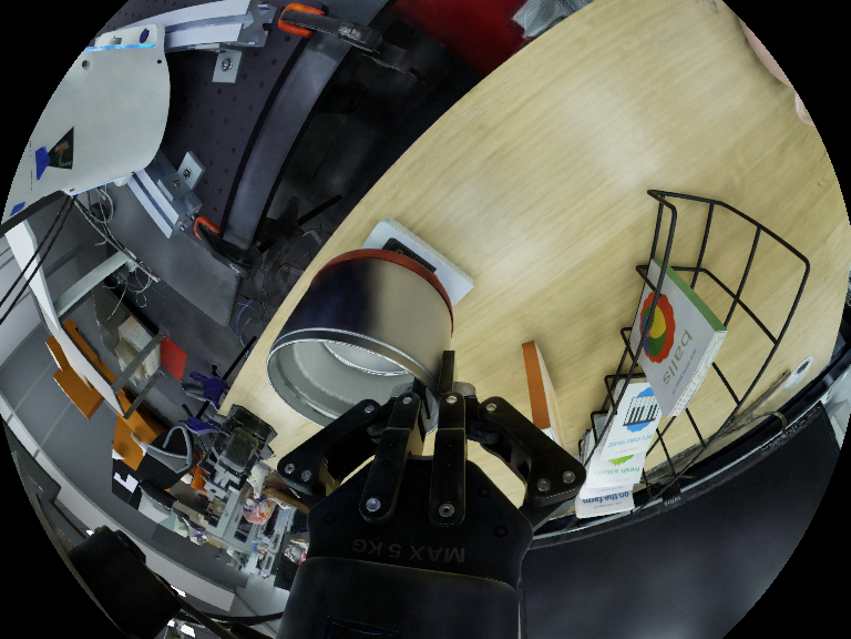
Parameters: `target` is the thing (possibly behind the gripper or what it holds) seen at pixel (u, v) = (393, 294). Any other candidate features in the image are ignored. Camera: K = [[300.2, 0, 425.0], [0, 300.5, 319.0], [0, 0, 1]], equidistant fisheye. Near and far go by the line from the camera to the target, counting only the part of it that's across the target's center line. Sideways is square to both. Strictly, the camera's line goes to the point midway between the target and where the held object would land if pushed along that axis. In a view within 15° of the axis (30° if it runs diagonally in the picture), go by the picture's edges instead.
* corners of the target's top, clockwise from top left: x=381, y=217, x=474, y=287, x=403, y=354, x=324, y=302

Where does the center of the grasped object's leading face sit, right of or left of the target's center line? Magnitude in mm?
left, 4.3 mm

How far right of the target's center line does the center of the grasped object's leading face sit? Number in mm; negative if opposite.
-4.3

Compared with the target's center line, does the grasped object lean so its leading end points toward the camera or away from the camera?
toward
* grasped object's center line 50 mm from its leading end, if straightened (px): x=362, y=352
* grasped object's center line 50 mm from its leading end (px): x=363, y=358

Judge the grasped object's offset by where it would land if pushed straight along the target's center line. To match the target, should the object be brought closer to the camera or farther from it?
Closer

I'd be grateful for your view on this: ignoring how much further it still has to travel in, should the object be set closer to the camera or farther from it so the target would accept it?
closer

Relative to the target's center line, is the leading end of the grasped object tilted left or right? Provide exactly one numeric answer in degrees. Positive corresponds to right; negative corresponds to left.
-3

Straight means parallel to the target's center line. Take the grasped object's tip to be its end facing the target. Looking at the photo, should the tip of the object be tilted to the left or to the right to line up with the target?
To the right.
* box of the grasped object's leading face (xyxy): [315, 247, 452, 356]
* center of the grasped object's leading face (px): x=381, y=309
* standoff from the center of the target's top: 19.5 mm
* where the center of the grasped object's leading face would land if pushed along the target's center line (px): x=386, y=296
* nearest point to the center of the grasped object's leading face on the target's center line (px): x=387, y=308
